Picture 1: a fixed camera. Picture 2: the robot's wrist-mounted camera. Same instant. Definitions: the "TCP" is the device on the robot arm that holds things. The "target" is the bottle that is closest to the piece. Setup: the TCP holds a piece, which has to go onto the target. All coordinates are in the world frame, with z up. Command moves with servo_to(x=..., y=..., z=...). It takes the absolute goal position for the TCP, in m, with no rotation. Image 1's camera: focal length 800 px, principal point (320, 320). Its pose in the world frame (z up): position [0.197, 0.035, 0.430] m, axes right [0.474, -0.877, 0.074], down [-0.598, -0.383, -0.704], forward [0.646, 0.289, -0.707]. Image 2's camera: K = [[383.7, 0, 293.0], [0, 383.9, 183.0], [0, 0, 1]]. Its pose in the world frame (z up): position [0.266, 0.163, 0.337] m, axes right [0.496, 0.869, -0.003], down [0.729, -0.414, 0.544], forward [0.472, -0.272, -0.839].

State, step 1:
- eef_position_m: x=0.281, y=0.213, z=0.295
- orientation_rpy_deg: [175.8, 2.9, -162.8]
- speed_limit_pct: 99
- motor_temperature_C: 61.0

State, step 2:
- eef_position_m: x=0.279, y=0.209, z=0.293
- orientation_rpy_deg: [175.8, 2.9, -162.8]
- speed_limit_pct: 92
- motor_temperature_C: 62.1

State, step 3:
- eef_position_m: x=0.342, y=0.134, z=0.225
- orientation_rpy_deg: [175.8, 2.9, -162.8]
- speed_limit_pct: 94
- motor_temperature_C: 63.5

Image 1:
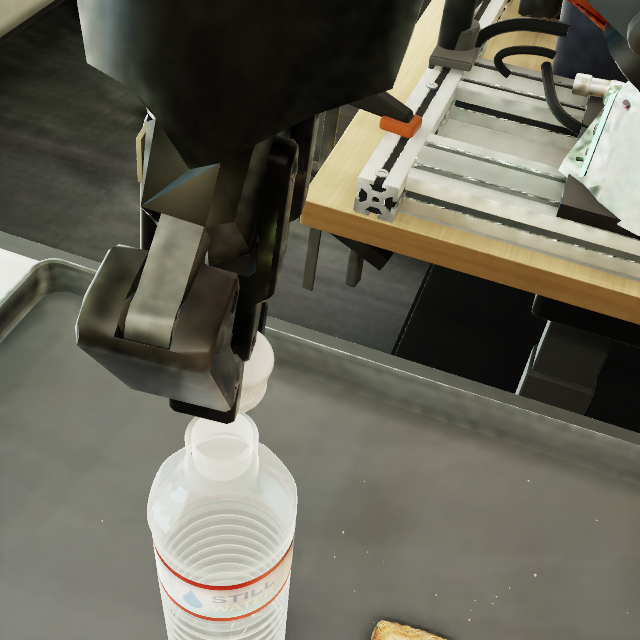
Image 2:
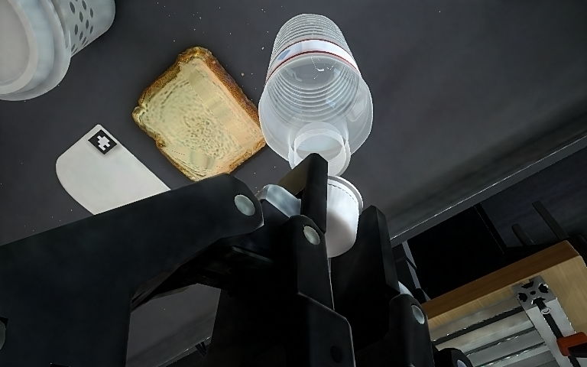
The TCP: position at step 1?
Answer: x=0.281, y=0.213, z=0.295

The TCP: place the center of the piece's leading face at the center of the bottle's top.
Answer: servo_to(x=0.340, y=0.135, z=0.197)

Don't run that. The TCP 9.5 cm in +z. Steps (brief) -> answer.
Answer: Now at x=0.342, y=0.134, z=0.225
Move by x=0.000, y=0.000, z=0.095
x: 0.342 + 0.000 = 0.342
y: 0.134 + 0.000 = 0.134
z: 0.225 + 0.095 = 0.320
Final answer: servo_to(x=0.342, y=0.134, z=0.320)
